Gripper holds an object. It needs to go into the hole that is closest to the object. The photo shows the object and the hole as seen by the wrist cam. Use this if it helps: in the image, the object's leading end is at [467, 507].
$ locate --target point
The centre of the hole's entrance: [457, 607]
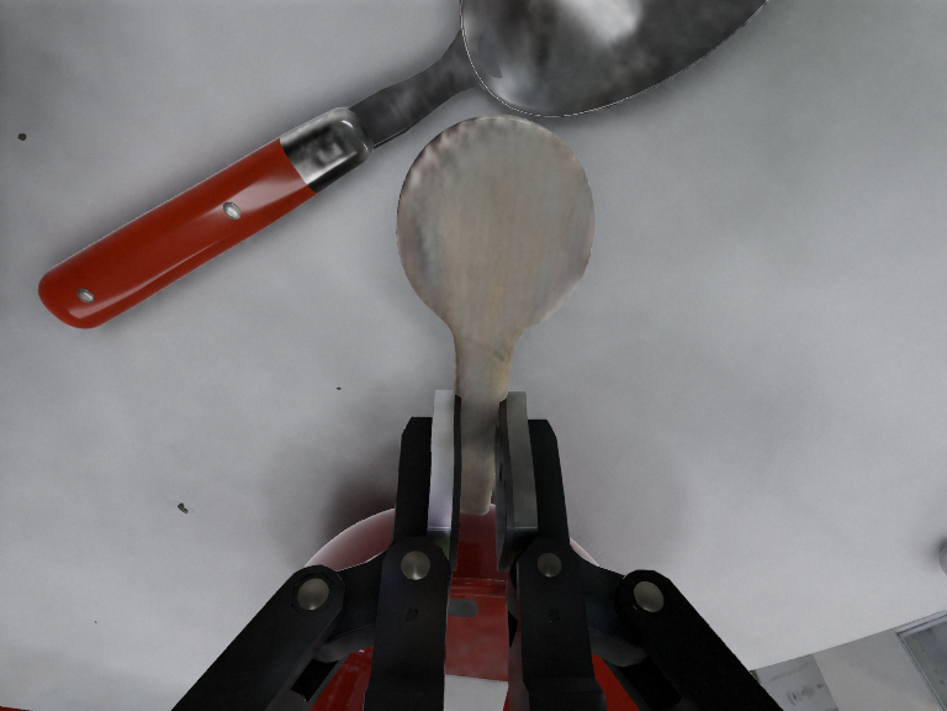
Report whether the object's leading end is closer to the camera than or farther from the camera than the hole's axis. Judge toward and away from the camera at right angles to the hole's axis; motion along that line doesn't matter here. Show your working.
Leading end at [467, 507], hole at [457, 607]
Gap along the axis ≈ 44.9 mm
Pushed straight in, it lands at [460, 583]
Its miss has a component of 23.9 px farther from the camera
Scale that way ≈ 2.6 px/mm
Offset = 23.9 / 2.6 = 9.2 mm
Answer: farther
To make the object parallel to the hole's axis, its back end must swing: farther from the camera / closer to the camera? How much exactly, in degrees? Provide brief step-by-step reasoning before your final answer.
Leading end at [467, 507]
50 mm back along its center line: [476, 422]
If it were straight, that would be at [479, 391]
The difference has a component of 28.3 px closer to the camera
At about 2.6 px/mm, that's 28.3 / 2.6 = 10.9 mm
Its back end leans asin(10.9 / 50) = 13° that way, so its leading end points farther from the camera
Answer: farther, 13°
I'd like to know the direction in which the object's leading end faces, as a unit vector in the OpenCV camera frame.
[-0.05, 0.64, 0.77]
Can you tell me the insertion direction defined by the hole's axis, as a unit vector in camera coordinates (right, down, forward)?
[-0.07, 0.79, 0.61]
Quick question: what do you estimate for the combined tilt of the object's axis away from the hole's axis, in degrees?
13°
